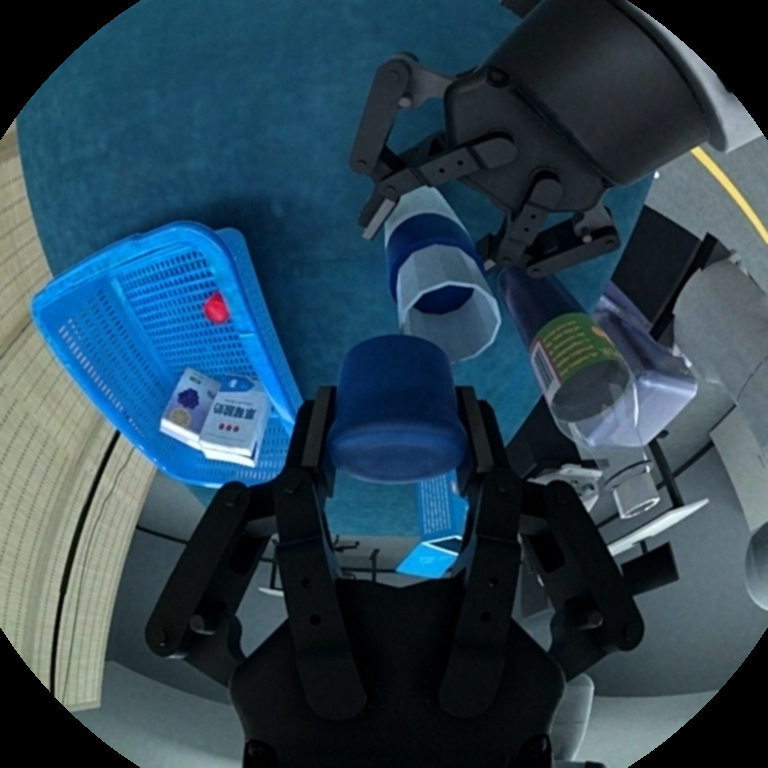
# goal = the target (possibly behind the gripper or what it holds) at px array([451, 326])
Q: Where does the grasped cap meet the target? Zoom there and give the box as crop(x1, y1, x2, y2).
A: crop(310, 260, 630, 580)
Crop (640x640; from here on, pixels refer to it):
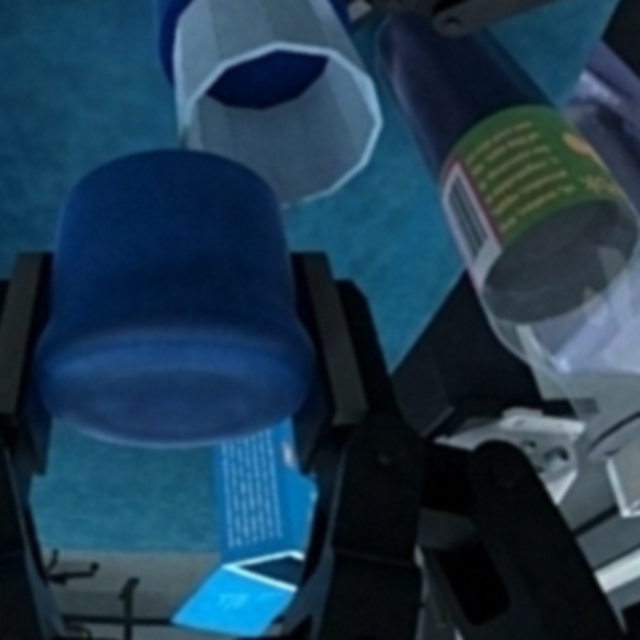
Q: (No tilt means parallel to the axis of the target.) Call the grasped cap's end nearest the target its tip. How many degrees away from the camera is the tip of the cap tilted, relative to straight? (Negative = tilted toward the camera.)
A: -5.7°
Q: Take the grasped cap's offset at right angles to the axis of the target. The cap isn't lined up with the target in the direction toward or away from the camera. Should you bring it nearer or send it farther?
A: Nearer
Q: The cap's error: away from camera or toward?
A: Away from the camera.
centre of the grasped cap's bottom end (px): [171, 229]
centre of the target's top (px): [282, 133]
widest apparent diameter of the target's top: 204 px
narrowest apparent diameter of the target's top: 162 px
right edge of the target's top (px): [382, 121]
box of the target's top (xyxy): [179, 41, 382, 208]
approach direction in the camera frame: [0.00, -0.73, 0.68]
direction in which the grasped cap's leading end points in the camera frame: [0.00, -0.80, 0.61]
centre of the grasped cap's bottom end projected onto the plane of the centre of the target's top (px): [170, 210]
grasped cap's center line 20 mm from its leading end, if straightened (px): [173, 308]
